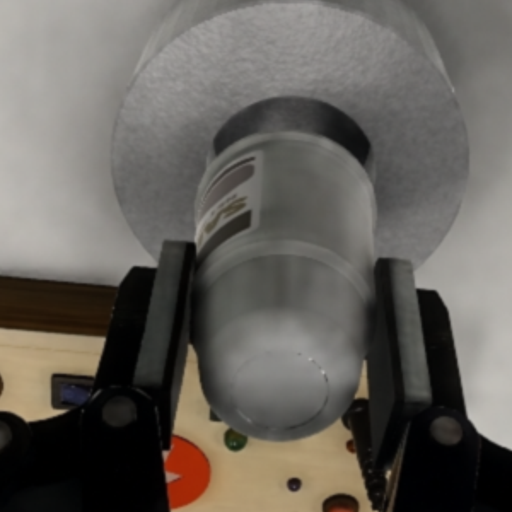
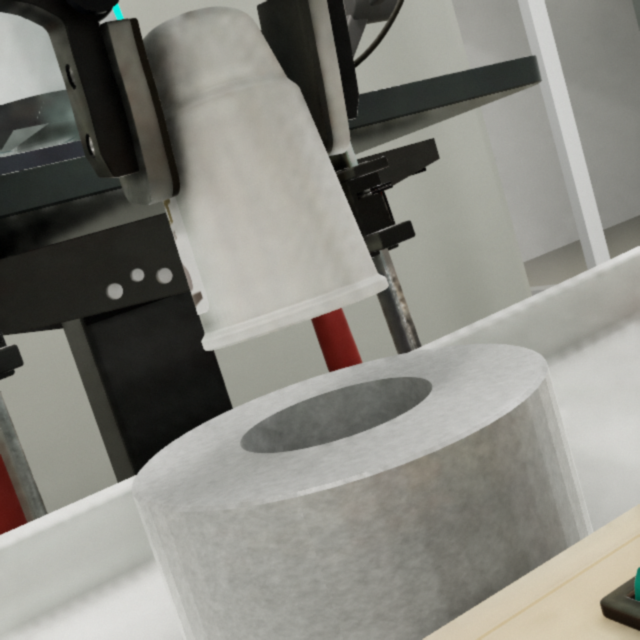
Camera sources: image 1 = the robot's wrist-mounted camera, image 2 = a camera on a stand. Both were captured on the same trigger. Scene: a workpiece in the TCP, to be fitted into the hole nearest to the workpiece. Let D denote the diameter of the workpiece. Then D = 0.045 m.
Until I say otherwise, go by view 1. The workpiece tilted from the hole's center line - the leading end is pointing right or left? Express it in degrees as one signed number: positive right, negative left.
-1
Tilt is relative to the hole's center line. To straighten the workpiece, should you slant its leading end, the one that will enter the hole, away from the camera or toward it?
toward
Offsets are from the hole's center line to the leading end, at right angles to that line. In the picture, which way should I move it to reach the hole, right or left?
right
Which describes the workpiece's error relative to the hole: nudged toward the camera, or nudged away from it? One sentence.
It's nudged toward the camera.
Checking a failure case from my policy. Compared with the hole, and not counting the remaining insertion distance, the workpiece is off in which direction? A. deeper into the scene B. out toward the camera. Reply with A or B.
B
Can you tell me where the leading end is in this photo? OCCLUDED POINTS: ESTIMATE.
(286, 212)
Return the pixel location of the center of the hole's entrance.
(291, 174)
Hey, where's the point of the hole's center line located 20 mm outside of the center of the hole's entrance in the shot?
(290, 212)
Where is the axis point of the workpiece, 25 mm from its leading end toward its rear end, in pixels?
(285, 262)
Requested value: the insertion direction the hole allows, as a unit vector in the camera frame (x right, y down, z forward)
[-0.03, -0.50, 0.87]
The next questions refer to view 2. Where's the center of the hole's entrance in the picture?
(335, 412)
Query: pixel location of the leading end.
(297, 318)
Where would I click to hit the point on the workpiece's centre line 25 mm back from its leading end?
(261, 216)
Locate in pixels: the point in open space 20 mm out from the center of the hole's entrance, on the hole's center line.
(310, 331)
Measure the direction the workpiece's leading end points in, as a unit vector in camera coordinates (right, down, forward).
[0.33, 0.94, 0.05]
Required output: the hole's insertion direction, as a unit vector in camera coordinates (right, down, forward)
[0.29, 0.95, 0.13]
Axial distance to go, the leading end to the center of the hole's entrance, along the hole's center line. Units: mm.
23.6 mm
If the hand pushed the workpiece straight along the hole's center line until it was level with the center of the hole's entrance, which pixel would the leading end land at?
(327, 413)
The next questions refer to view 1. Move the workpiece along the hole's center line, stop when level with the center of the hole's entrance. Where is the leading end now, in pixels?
(287, 167)
